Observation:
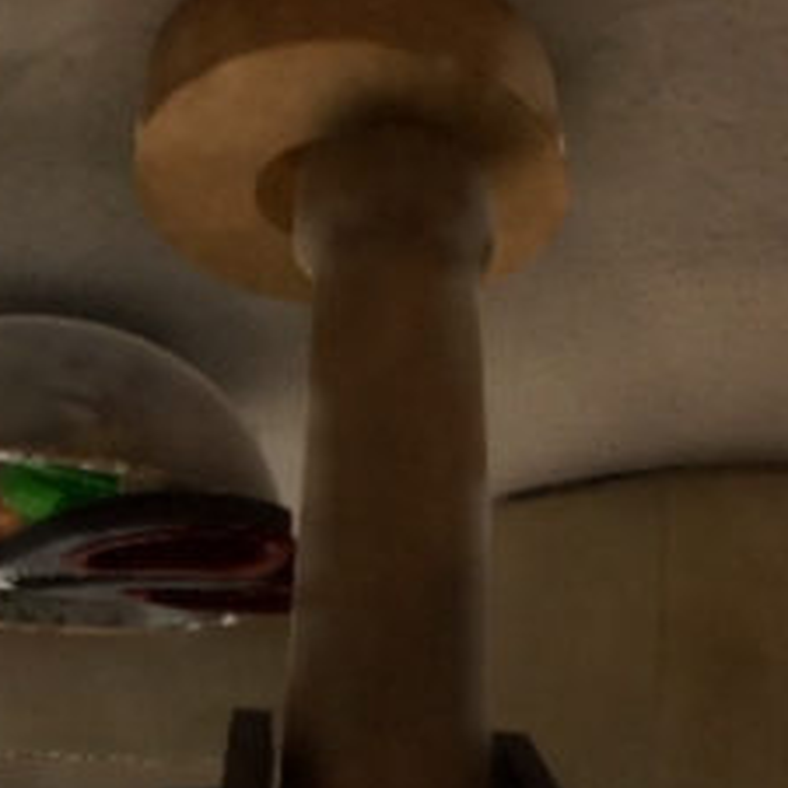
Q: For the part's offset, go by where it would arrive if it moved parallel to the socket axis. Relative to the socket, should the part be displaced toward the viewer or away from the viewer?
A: Away from the viewer

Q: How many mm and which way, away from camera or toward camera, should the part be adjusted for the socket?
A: 11.6 mm away from the camera.

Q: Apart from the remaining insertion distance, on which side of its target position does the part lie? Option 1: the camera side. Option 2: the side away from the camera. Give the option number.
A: 1

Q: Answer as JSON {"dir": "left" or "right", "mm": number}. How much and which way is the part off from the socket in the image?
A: {"dir": "right", "mm": 9.1}

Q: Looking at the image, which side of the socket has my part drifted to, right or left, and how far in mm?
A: Right, 9.1 mm
